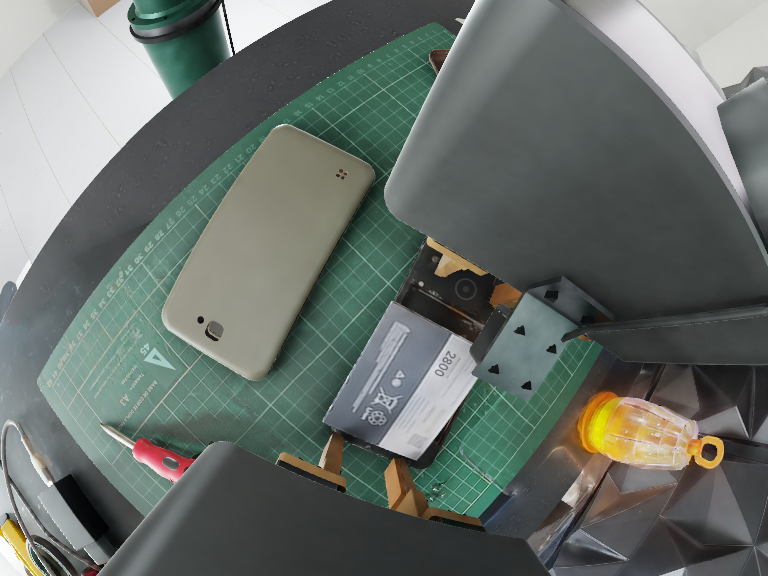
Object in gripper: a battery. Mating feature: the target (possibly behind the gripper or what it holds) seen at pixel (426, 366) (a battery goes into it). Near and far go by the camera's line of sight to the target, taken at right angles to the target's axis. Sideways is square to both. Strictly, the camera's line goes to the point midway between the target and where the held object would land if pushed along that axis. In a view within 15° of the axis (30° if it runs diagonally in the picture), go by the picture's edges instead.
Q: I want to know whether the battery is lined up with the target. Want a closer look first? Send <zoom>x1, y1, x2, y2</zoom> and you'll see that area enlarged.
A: <zoom>200, 140, 590, 530</zoom>
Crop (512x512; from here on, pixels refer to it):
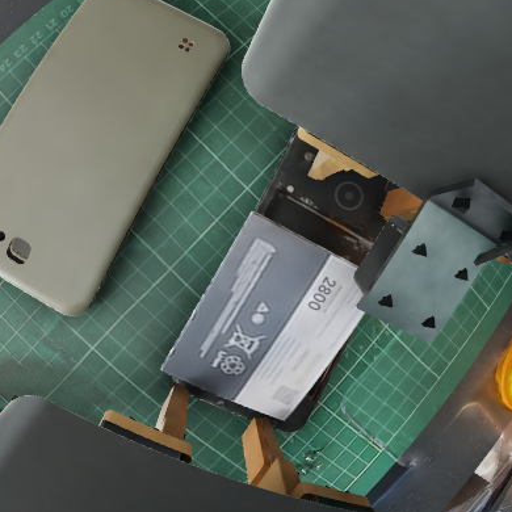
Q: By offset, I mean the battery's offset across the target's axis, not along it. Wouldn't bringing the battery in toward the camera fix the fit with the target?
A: No
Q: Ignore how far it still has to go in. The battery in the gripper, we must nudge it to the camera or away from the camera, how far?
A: Away from the camera, 10.8 mm.
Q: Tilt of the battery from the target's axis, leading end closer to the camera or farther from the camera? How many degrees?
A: 1° farther
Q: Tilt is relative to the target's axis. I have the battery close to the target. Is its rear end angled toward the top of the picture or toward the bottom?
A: Bottom
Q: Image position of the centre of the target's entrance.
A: (297, 297)
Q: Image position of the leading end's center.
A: (269, 327)
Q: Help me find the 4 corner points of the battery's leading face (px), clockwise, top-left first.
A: (252, 208), (383, 279), (283, 419), (161, 366)
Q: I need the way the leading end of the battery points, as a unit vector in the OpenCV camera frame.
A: [0.00, -0.18, 0.98]
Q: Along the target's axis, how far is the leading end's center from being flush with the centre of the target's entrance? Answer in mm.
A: 18.1 mm
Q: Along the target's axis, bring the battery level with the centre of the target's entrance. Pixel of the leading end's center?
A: (259, 319)
